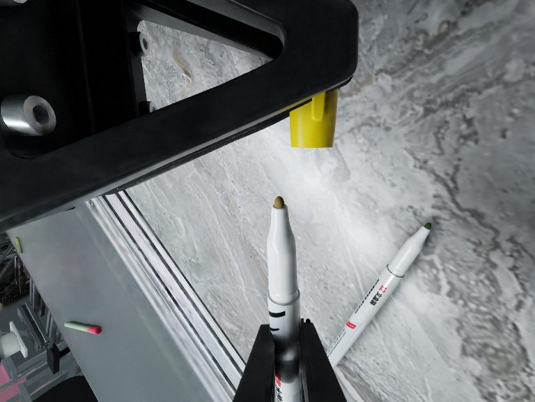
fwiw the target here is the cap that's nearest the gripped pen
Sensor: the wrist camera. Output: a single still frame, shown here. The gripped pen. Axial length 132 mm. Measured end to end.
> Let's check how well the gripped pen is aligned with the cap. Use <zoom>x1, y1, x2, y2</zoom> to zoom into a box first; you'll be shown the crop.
<zoom>180, 110, 380, 310</zoom>
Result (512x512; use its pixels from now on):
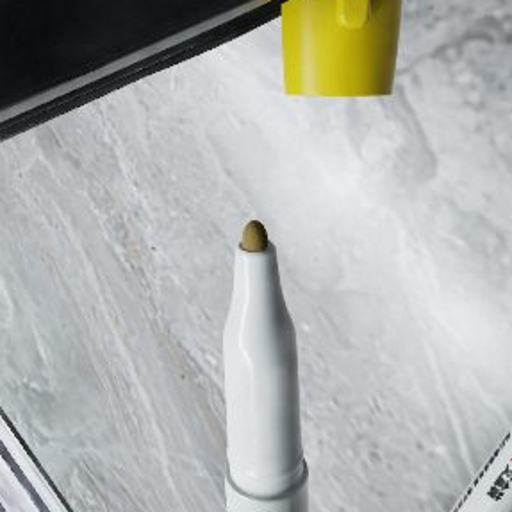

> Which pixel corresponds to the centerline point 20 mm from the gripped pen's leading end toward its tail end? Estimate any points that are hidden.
[261, 384]

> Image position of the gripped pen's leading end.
[254, 220]

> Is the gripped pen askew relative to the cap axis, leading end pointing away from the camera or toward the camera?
Toward

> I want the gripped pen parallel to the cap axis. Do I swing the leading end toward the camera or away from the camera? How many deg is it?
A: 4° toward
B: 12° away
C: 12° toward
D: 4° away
B

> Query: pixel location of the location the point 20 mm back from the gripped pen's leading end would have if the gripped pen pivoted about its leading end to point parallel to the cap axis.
[252, 406]

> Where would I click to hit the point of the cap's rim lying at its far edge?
[335, 93]

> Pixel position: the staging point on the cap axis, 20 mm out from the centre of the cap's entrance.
[330, 281]

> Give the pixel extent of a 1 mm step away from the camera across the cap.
0.6

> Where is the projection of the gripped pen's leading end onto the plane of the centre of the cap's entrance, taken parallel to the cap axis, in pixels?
[255, 96]

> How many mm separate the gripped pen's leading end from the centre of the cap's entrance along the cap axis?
12 mm

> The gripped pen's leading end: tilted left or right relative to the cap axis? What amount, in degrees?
Left, 2°

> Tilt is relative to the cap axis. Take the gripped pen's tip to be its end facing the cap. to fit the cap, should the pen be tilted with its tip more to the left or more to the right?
right

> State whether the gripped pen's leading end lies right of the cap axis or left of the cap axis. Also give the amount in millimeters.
Left, 8 mm

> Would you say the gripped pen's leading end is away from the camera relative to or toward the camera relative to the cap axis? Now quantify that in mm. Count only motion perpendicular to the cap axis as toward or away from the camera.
Hard to tell from this view: probably between 12 mm toward and 0 mm. A closer look or another angle would help.
